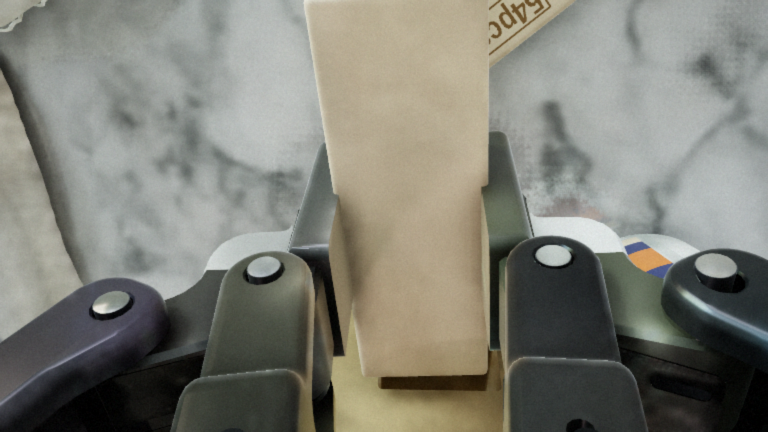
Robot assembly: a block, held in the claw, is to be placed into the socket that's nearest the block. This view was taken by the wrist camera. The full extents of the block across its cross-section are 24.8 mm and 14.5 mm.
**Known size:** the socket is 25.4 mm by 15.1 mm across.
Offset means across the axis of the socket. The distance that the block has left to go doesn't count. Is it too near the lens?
Yes

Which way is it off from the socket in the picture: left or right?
Left

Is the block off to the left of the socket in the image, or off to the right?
It's off to the left.

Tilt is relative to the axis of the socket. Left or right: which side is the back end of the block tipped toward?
Left

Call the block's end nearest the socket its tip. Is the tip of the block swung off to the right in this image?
Yes.

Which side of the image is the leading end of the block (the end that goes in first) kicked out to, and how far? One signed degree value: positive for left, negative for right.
-5°

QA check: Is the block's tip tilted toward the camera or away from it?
The tip is tilted 5° toward the camera.

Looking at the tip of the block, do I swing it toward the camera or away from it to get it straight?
Away
